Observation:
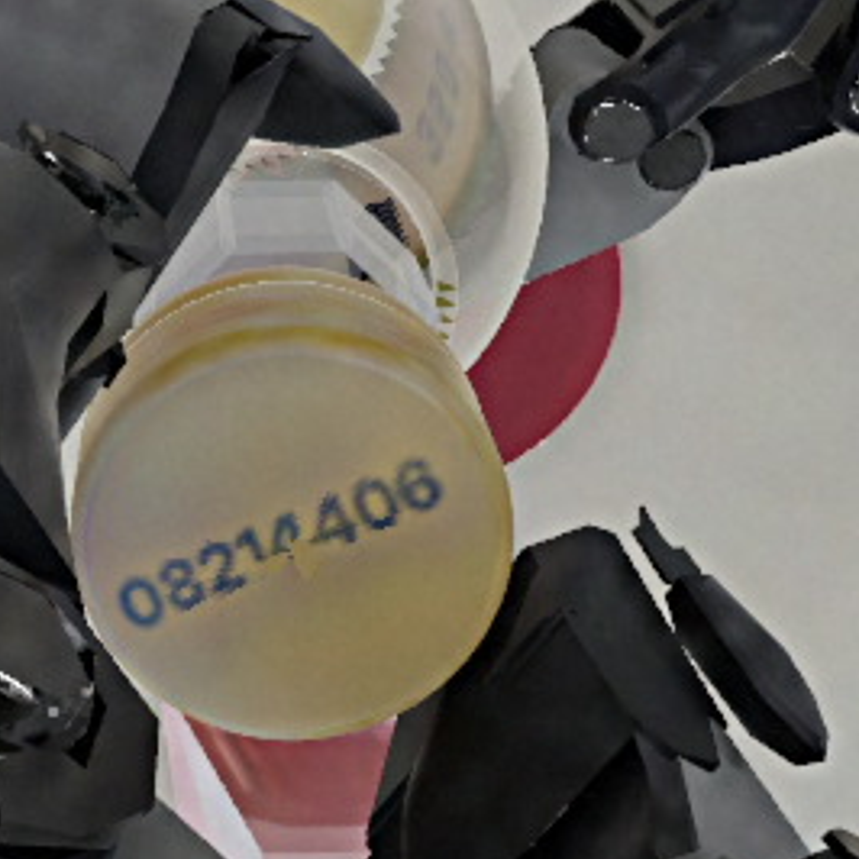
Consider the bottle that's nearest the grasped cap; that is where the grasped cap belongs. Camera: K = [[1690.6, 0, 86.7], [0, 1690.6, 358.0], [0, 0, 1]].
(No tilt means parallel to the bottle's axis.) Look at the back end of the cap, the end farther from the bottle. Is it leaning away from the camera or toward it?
Toward it

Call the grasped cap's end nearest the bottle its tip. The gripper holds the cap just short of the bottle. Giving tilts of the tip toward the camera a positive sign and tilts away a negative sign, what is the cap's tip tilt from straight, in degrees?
-6°

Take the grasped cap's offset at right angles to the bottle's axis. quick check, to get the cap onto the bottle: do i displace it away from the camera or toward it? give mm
toward the camera, 5 mm

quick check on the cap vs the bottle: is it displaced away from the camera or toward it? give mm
away from the camera, 5 mm
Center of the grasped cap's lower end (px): (280, 458)
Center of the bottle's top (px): (288, 377)
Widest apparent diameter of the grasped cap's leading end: 401 px
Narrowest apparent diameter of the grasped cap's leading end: 374 px
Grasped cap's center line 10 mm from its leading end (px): (286, 508)
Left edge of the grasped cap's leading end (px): (85, 488)
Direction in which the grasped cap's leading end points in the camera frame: [0.07, -0.28, 0.96]
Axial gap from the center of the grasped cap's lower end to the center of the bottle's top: 3 mm
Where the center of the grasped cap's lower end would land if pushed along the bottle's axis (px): (277, 440)
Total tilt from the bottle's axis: 6°
